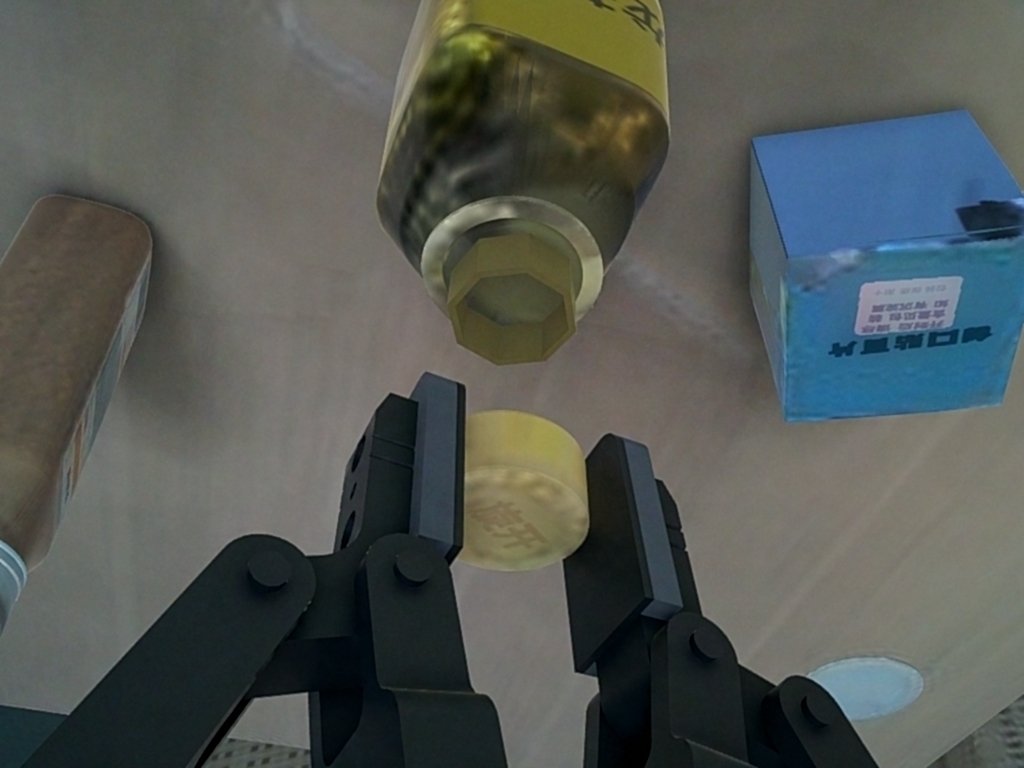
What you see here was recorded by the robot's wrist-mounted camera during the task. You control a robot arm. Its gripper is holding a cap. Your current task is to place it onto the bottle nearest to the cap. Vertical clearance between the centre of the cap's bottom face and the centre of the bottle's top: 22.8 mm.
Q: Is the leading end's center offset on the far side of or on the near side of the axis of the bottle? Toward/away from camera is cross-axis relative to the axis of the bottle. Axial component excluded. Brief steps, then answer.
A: Leading end at [502, 461], bottle at [512, 318]
Gap along the axis ≈ 22.8 mm
Pushed straight on, it lands at [507, 375]
Its miss has a component of 57.7 px to the far side
Scale that way ≈ 3.87 px/mm
Offset = 57.7 / 3.87 = 14.9 mm
Answer: far side
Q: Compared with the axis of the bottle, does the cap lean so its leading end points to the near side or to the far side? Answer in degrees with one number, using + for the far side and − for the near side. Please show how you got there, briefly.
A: If it were straight, the cap would be seen about 48° from end-on
It's seen about 50° from end-on
Its rear end leans 50 - 48 = 2° to the far side, so its leading end points to the near side
Answer: -2
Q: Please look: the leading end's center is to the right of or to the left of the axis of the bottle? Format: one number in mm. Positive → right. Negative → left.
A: -0.4
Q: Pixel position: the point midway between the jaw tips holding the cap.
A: [515, 467]
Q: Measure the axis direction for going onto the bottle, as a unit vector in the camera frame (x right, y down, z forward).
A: [0.03, -0.69, 0.72]
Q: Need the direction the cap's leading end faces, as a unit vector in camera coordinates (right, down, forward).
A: [0.03, -0.71, 0.70]
